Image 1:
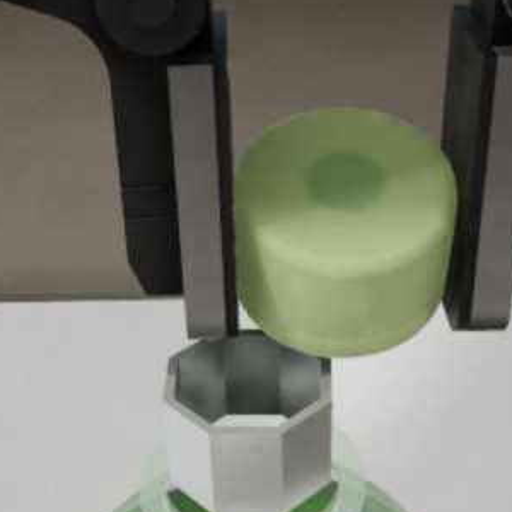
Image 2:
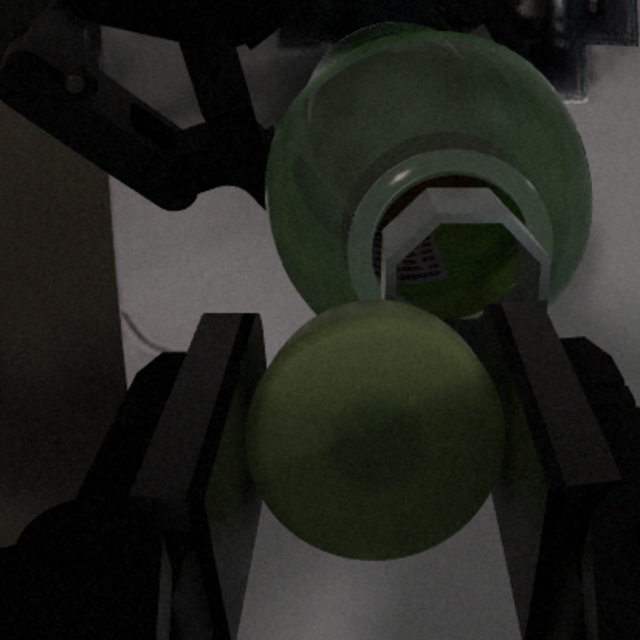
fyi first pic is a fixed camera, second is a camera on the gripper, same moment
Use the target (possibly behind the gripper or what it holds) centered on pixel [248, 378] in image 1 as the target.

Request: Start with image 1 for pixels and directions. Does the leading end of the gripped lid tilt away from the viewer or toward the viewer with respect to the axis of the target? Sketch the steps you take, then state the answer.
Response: If it were straight, the gripped lid would be seen about 56° from end-on
It's seen about 39° from end-on
Its back end leans 56 - 39 = 17° toward the viewer, so its leading end points away from the viewer
Final answer: away
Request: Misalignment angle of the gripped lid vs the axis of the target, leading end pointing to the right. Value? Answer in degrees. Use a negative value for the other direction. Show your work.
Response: Leading end at (338, 272)
10 mm back along its center line: (342, 223)
If it were straight, that would be at (340, 209)
The difference has a component of 1.5 px to the right
At about 7.59 px/mm, that's 1.5 / 7.59 = 0.2 mm
Its back end leans asin(0.2 / 10) = 1° that way, so its leading end points to the left
Final answer: -1
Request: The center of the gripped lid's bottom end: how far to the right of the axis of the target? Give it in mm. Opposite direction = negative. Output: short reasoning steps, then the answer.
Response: Leading end at (338, 272), target at (248, 378)
Gap along the axis ≈ 8.1 mm
Pushed straight on, it lands at (337, 319)
Its miss has a component of 89.7 px to the right
Scale that way ≈ 7.24 px/mm
Offset = 89.7 / 7.24 = 12.4 mm
Final answer: +12.4
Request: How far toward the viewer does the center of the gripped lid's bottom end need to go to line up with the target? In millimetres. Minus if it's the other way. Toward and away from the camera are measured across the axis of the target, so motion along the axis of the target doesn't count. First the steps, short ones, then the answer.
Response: Image 1: leading end at (338, 272), target at (248, 378)
Image 2: leading end at (374, 410), target at (468, 293)
Let g be the gap along the axis, d the offset away from image 1's camera, and s the offset to the right in image 1
s ≈ 12.4 mm
In image 1 it looks 14.2 mm out along the axis: 0.78 g + 0.63 d - 0.03 s = 14.2
In image 2 it looks 10.0 mm out along the axis: 0.38 g + 0.86 d - 0.35 s = 10.0
Solving: g = 8.1 mm, d = 13.1 mm
Final answer: +13.1
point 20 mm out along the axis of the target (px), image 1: (243, 252)
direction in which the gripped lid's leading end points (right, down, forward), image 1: [0.01, 0.57, 0.83]
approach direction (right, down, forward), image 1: [0.02, 0.78, 0.63]
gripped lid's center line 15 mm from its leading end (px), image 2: (375, 438)
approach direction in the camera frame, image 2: [0.06, -0.15, 0.99]
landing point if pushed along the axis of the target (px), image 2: (373, 382)
